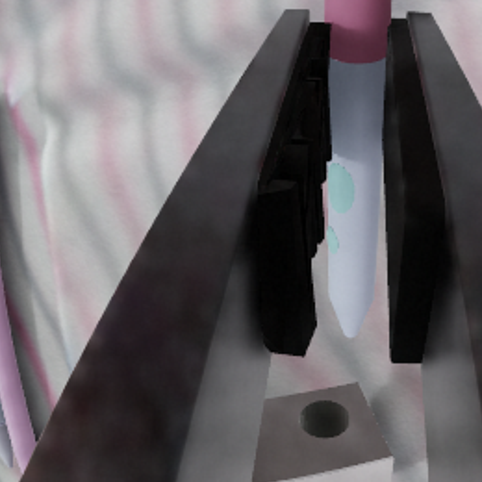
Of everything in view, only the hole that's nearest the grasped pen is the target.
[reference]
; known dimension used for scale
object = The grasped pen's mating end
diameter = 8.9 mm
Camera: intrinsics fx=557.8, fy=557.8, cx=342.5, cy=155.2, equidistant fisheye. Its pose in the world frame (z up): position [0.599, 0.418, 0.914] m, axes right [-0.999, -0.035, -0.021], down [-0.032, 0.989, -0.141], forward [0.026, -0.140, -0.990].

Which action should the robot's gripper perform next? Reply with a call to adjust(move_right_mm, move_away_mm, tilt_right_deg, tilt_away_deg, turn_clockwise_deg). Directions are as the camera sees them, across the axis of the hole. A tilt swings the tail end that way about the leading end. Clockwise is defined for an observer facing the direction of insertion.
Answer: adjust(-5.4, -5.9, 1, 9, 0)
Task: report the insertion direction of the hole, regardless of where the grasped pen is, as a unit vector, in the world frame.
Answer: [0.00, 0.86, -0.52]
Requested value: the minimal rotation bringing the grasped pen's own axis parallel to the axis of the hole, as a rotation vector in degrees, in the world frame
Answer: [9, 0, 0]
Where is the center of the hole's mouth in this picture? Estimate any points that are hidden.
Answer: x=324, y=418
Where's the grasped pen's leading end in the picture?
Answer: x=350, y=332
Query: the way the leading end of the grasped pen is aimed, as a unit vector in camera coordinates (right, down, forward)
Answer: [-0.01, 0.85, 0.53]
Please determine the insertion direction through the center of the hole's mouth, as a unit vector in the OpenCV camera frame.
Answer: [-0.02, 0.92, 0.39]
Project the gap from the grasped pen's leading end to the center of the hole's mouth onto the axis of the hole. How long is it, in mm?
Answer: 21.9 mm
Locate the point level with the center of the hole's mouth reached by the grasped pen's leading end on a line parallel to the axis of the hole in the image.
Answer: x=348, y=400
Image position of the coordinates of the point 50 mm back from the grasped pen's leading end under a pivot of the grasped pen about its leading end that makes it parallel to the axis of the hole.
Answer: x=358, y=104
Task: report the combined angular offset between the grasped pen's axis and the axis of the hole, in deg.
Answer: 9 degrees
